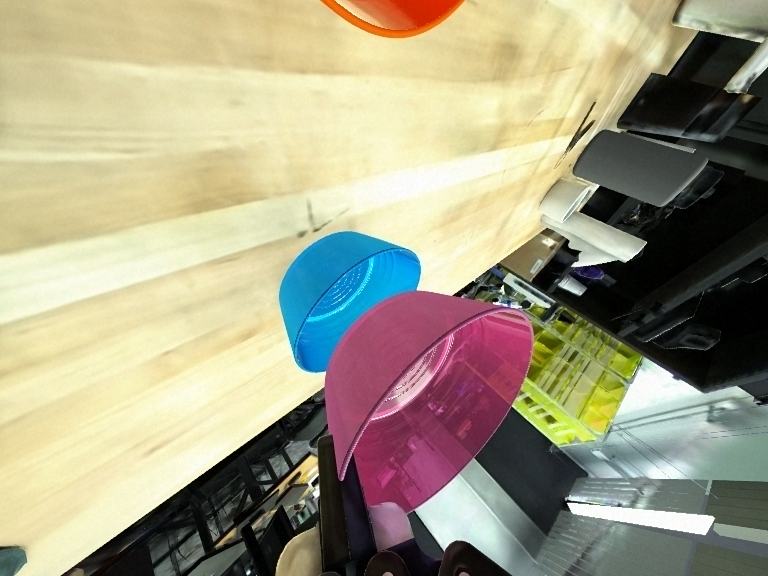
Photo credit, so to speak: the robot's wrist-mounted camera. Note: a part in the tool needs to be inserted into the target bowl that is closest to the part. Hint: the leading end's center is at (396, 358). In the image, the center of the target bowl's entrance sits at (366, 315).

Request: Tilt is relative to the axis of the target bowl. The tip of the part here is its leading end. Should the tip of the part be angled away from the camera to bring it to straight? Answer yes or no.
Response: no

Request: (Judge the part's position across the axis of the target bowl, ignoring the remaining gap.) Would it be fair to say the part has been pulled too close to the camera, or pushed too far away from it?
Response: pulled

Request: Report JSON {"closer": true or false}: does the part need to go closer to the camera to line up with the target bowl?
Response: {"closer": false}

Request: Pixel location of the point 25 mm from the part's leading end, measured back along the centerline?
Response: (422, 386)

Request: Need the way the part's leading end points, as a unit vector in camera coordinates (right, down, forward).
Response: [-0.53, -0.38, 0.76]

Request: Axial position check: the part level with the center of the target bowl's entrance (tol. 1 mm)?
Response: no

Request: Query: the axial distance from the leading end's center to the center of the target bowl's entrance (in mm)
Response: 43.9

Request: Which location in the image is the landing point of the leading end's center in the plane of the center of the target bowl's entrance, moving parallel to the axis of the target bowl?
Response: (354, 313)
